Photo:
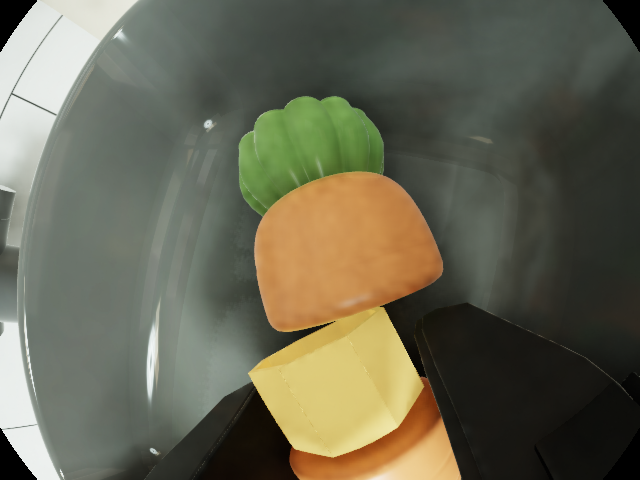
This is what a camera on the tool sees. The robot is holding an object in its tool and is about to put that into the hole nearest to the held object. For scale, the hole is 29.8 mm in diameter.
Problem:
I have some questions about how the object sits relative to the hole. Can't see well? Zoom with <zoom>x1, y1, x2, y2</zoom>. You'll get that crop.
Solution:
<zoom>130, 90, 520, 480</zoom>
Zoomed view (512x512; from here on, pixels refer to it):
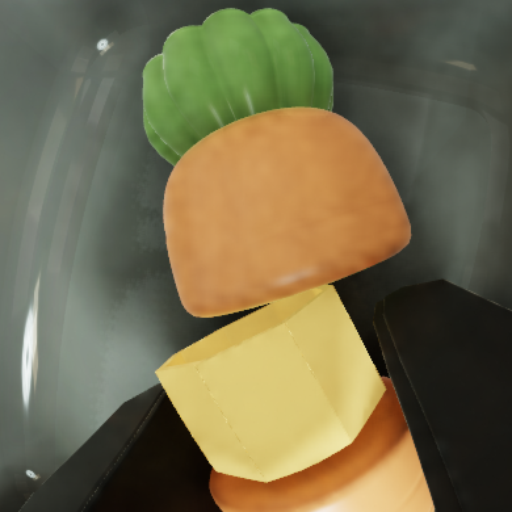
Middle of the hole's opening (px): (302, 285)
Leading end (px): (243, 325)
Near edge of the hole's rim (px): (318, 285)
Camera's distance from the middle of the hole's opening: 5.2 cm
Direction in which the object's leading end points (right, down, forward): [-0.46, -0.86, 0.22]
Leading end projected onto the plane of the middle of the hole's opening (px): (237, 306)
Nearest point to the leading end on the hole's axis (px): (309, 305)
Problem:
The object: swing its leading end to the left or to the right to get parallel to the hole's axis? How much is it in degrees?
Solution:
Right, 10°
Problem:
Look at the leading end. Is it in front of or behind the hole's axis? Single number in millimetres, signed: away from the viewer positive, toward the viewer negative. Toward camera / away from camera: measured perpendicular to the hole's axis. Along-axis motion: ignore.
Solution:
1.6
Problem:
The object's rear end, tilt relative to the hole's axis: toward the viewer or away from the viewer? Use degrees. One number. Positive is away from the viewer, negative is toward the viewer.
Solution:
2
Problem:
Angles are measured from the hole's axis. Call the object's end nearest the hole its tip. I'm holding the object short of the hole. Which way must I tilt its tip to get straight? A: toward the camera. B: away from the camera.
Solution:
B
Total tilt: 10°
